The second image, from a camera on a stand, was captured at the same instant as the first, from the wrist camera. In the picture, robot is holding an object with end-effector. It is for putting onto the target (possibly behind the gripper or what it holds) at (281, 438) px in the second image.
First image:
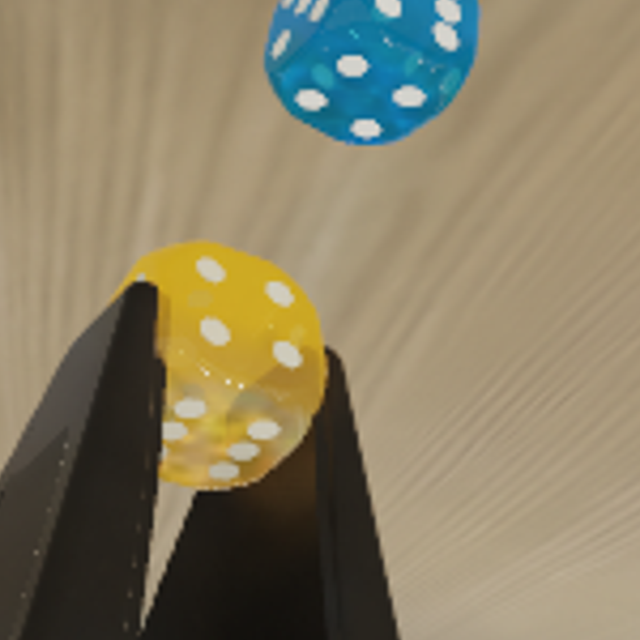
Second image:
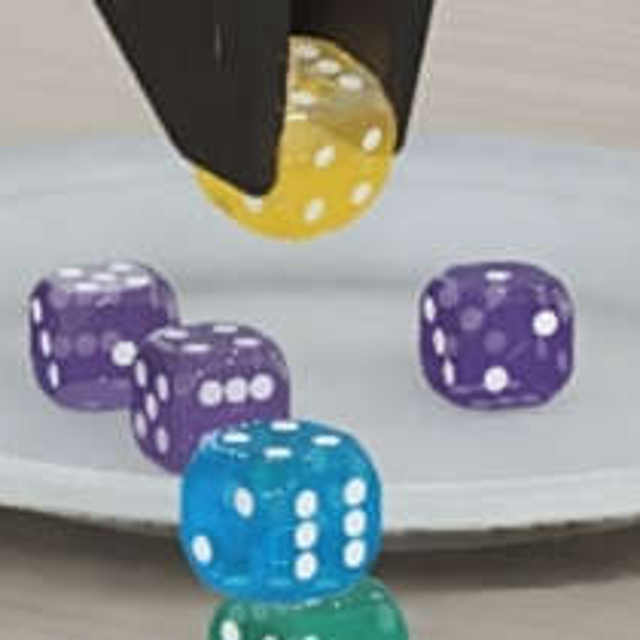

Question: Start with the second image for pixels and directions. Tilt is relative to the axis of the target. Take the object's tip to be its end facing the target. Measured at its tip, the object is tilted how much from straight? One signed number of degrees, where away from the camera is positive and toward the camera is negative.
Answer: +17°
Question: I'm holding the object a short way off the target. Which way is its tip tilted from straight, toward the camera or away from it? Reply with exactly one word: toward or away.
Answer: away
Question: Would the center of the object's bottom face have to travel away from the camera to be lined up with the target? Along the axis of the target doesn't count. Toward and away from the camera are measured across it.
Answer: no
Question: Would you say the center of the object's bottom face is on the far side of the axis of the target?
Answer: yes
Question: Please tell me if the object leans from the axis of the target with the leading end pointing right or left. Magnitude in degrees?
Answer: left, 8°
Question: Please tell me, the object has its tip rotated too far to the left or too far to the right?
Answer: Too far to the left.
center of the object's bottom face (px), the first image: (199, 298)
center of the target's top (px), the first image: (359, 98)
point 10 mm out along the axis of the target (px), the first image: (344, 193)
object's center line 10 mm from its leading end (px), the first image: (205, 396)
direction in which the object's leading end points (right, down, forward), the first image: [0.01, -0.72, 0.70]
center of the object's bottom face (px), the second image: (280, 201)
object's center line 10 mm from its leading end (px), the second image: (297, 111)
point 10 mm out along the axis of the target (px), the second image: (283, 334)
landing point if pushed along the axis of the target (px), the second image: (278, 405)
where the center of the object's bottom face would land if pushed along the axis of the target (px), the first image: (242, 109)
